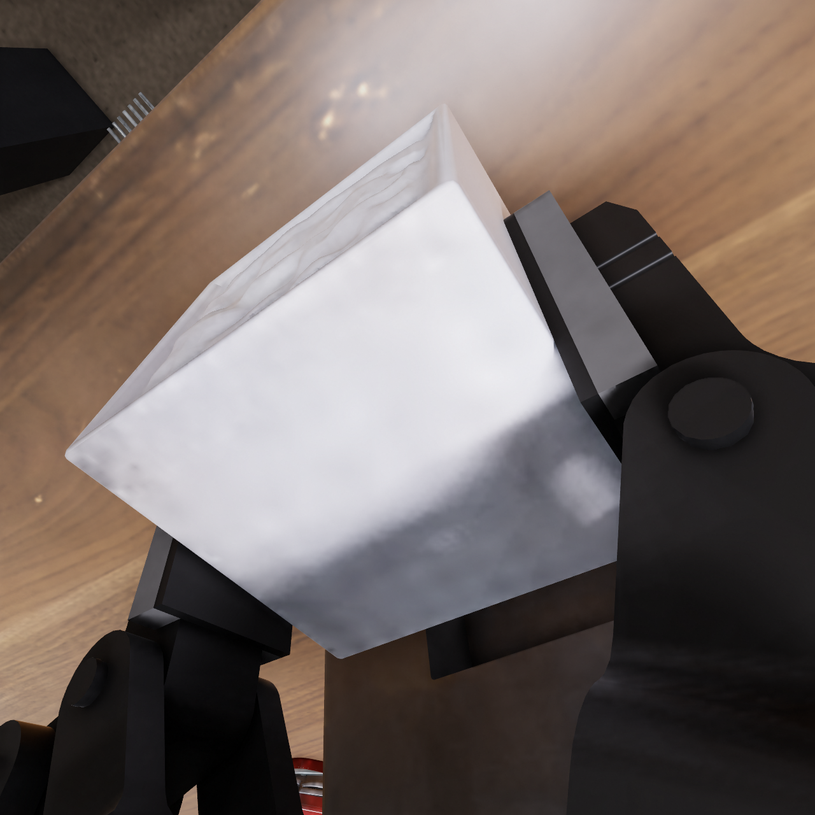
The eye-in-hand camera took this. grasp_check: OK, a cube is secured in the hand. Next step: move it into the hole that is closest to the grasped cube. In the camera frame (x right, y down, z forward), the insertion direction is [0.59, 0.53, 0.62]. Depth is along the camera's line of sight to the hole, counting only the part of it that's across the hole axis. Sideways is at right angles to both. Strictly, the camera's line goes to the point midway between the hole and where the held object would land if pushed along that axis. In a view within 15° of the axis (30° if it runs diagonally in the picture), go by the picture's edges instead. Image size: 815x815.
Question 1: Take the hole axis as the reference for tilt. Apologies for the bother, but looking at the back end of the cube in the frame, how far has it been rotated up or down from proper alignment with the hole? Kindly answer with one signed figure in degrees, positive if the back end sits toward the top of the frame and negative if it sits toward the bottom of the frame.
+7.1°
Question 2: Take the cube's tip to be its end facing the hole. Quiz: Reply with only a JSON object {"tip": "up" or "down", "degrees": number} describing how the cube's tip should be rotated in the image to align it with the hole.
{"tip": "up", "degrees": 7.1}
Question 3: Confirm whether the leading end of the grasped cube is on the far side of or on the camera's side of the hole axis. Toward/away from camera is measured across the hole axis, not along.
Camera's side
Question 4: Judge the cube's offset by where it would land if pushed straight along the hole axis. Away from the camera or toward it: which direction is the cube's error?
Toward the camera.
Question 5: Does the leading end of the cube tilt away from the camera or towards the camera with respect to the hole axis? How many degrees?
9.7 degrees towards
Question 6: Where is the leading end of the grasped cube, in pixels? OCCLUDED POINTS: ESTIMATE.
[476, 485]
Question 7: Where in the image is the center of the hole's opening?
[515, 529]
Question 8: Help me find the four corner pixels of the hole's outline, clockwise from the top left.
[409, 486], [589, 395], [683, 597], [431, 680]
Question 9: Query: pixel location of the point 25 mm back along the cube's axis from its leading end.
[394, 390]
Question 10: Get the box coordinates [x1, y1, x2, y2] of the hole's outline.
[409, 395, 683, 680]
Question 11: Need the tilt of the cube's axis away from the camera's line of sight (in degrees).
51.3
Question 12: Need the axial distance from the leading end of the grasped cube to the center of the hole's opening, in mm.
31.8
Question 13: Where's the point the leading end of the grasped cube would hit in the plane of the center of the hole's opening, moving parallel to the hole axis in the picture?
[551, 550]
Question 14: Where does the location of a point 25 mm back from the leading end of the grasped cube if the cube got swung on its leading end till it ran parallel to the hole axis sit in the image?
[392, 413]
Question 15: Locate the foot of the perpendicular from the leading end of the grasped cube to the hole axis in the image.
[439, 465]
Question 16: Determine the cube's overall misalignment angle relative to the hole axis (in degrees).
12.0
